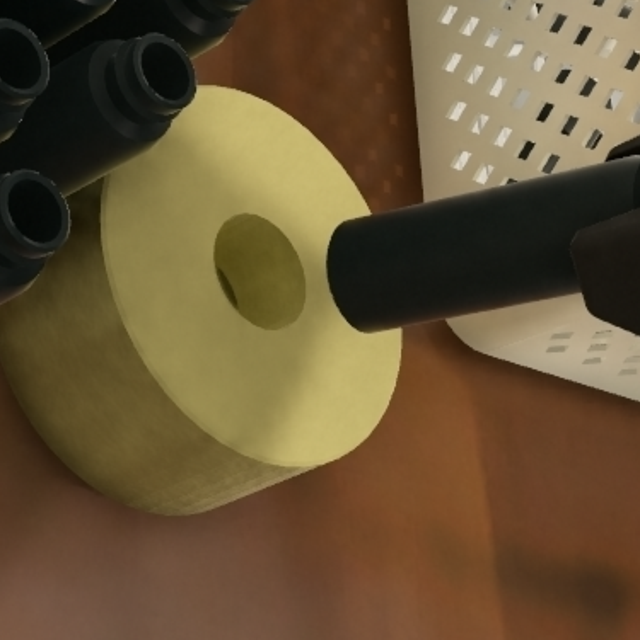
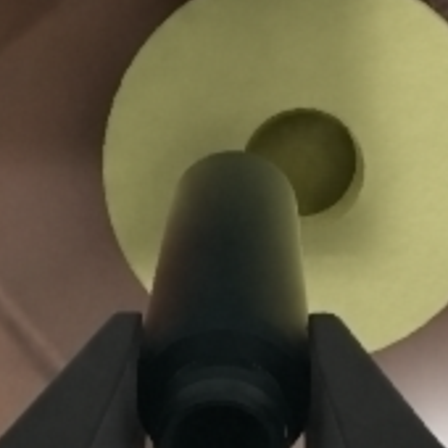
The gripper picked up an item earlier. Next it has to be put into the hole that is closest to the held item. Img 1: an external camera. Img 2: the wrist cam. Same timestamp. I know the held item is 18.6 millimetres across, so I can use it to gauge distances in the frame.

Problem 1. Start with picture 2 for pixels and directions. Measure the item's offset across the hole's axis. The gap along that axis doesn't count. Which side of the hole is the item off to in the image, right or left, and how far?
Left, 11.0 mm

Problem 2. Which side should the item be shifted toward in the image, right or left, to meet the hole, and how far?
Right, 11.0 mm

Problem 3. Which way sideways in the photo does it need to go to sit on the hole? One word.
right

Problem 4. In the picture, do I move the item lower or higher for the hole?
Move it higher in the picture.

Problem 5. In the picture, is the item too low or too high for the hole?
It's too low in the picture.

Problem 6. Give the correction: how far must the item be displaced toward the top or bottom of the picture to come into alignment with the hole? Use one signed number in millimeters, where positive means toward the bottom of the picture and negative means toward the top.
-3.2 mm

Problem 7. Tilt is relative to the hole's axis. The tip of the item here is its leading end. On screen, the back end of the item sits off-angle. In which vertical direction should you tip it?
Up

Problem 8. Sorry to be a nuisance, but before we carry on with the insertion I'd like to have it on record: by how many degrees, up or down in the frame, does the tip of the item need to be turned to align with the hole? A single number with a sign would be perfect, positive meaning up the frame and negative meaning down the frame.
-12.7°
